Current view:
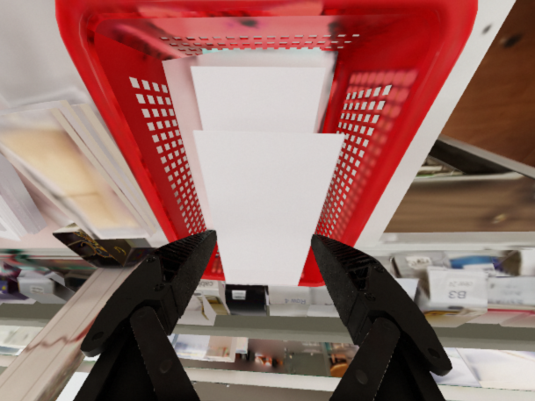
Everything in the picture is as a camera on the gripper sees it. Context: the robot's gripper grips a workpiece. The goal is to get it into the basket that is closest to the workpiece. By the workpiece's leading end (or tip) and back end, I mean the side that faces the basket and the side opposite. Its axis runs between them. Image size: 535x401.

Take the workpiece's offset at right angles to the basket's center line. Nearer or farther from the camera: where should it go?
nearer
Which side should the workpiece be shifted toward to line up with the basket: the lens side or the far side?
the lens side
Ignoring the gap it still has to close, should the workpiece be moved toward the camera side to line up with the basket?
Yes
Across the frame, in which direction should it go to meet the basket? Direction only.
left
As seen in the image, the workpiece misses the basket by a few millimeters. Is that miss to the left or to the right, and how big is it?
To the right, 9.3 mm
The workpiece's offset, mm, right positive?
9.3 mm
